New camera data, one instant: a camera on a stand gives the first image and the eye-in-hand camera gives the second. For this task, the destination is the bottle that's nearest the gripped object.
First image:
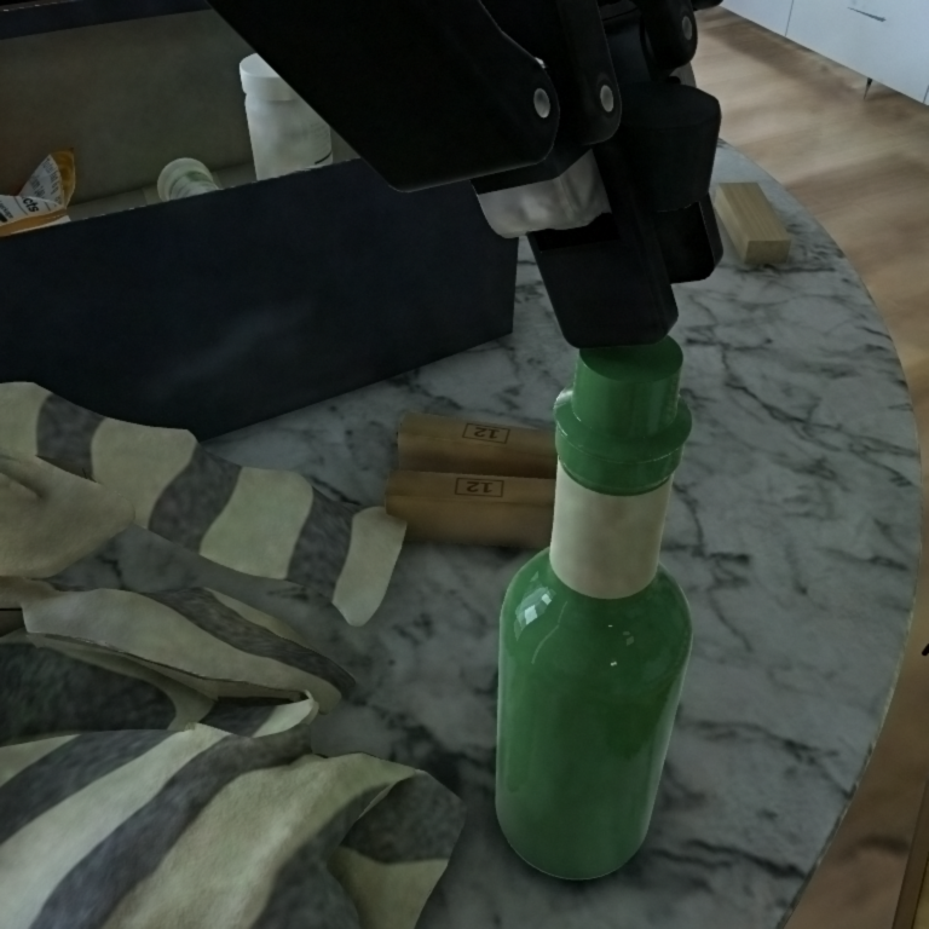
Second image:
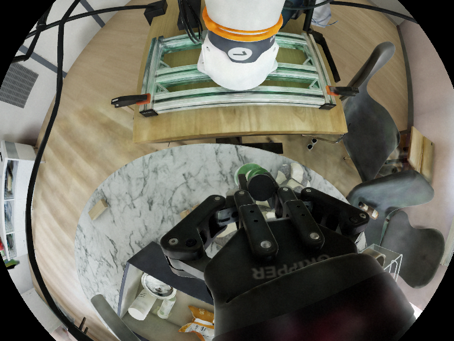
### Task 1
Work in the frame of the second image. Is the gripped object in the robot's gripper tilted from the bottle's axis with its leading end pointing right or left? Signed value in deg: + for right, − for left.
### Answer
0
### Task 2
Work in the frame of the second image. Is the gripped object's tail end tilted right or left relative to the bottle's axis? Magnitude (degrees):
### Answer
0 deg
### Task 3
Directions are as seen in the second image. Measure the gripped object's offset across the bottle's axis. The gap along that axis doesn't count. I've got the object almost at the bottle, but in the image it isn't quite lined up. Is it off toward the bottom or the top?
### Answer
bottom
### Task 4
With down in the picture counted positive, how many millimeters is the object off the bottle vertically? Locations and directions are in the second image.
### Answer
5.2 mm
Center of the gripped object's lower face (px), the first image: (645, 184)
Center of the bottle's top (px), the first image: (630, 351)
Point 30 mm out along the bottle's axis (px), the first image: (649, 207)
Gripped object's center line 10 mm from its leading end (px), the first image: (651, 130)
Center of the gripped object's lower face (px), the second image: (258, 186)
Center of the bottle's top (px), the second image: (262, 179)
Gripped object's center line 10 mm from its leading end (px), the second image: (260, 187)
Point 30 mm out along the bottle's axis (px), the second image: (268, 180)
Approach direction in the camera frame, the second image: [0.01, 0.03, 1.00]
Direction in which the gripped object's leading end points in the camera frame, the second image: [0.00, 0.02, 1.00]
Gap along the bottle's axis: 29.1 mm
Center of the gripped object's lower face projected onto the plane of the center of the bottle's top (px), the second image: (253, 184)
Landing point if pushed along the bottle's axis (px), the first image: (628, 321)
